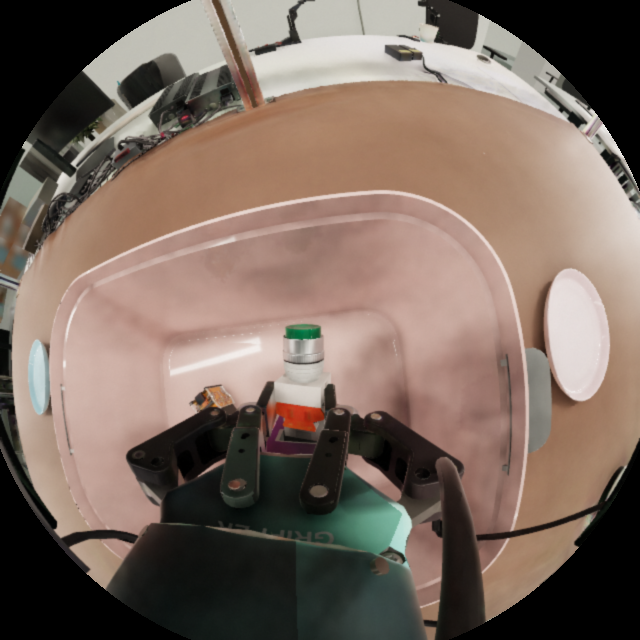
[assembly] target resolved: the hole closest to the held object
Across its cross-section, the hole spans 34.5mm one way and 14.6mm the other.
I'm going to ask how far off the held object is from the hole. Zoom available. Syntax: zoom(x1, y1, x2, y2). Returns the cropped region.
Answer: zoom(200, 290, 390, 480)
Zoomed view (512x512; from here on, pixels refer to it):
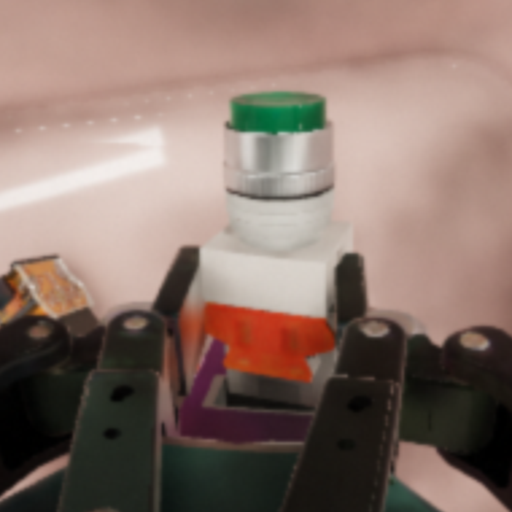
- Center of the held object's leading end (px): [285, 391]
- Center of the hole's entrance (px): [279, 395]
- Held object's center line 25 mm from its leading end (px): [282, 314]
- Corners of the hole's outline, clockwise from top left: [224, 377], [343, 383], [341, 412], [213, 405]
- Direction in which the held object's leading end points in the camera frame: [0.00, 0.99, 0.13]
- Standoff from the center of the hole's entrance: 1.1 mm
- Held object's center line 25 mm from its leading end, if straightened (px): [282, 313]
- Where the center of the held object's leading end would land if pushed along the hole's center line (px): [285, 395]
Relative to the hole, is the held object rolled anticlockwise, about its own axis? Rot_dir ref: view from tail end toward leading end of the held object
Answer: No
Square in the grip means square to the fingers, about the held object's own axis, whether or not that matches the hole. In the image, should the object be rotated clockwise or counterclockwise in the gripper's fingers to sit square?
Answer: counterclockwise
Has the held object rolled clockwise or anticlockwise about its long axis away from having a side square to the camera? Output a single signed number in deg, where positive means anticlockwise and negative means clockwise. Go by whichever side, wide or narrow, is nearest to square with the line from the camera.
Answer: -19
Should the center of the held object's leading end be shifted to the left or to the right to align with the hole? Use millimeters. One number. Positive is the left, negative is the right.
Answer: 1.6
